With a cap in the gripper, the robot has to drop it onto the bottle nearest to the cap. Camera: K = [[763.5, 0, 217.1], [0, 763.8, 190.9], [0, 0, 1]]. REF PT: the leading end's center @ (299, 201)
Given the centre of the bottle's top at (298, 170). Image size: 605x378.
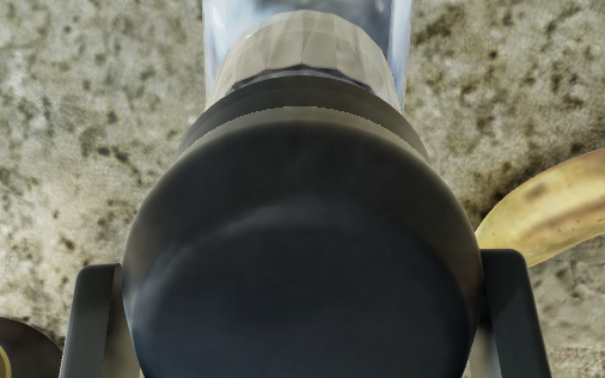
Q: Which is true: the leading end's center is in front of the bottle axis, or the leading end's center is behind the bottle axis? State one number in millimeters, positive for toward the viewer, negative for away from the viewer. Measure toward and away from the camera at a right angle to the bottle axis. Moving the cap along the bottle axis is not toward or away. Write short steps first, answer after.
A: Leading end at (299, 201), bottle at (298, 170)
Gap along the axis ≈ 18.2 mm
Pushed straight on, it lands at (301, 157)
Its miss has a component of 13.1 px toward the viewer
Scale that way ≈ 4.45 px/mm
Offset = 13.1 / 4.45 = 2.9 mm
Answer: 2.9

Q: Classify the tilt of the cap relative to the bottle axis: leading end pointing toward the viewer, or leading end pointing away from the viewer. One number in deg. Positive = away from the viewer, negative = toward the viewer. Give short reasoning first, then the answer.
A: Leading end at (299, 201)
30 mm back along its center line: (297, 298)
If it were straight, that would be at (294, 301)
The difference has a component of 3.1 px toward the viewer
At about 5.58 px/mm, that's 3.1 / 5.58 = 0.6 mm
Its tail end leans asin(0.6 / 30) = 1° that way, so its leading end points away from the viewer
Answer: 1

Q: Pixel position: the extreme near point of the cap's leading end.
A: (305, 74)

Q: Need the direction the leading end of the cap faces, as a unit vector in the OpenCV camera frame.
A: [0.10, -0.46, 0.88]

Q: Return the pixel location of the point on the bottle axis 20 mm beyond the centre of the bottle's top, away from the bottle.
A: (296, 220)

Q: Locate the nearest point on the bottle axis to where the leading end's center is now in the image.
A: (296, 215)

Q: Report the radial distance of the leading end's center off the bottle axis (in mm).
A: 3.0 mm
